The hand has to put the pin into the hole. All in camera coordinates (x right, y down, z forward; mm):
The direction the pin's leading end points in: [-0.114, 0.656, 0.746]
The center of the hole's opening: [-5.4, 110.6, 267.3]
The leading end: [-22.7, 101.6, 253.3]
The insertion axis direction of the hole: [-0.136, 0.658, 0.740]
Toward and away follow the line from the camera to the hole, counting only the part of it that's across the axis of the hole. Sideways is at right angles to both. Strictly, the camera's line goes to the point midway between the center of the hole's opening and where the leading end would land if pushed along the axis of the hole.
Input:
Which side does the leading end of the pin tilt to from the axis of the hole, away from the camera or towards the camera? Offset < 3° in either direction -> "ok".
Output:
ok
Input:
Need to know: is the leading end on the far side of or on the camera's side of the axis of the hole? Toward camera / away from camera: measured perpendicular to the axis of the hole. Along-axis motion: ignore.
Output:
Camera's side
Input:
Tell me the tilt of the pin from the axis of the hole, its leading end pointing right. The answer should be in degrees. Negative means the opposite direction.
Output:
1
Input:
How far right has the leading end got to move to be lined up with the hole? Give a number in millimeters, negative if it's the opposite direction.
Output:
18
